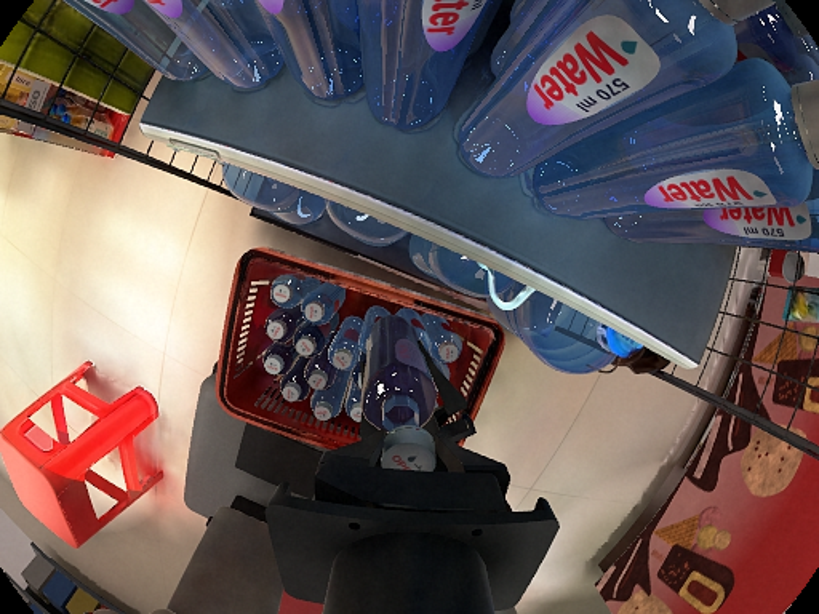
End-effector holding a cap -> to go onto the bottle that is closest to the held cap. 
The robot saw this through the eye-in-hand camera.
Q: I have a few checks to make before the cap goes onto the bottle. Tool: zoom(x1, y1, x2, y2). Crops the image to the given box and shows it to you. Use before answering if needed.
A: zoom(330, 360, 490, 520)
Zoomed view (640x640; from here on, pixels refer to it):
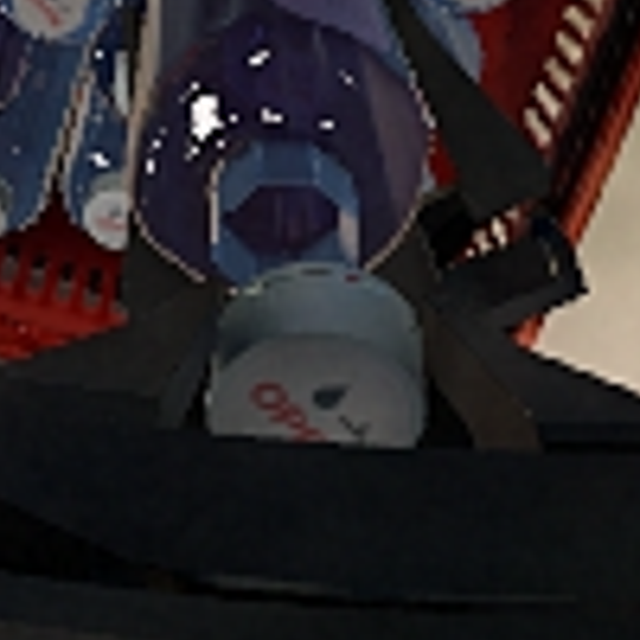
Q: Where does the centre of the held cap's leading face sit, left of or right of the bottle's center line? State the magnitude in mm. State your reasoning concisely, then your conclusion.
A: Leading end at (317, 347), bottle at (285, 241)
Gap along the axis ≈ 29.2 mm
Pushed straight on, it lands at (305, 255)
Its miss has a component of 17.6 px right
Scale that way ≈ 5.73 px/mm
Offset = 17.6 / 5.73 = 3.1 mm
So: Right, 3.1 mm
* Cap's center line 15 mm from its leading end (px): (316, 402)
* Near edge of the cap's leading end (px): (307, 260)
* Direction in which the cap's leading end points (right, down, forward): [0.01, -0.17, 0.99]
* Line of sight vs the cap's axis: 34°
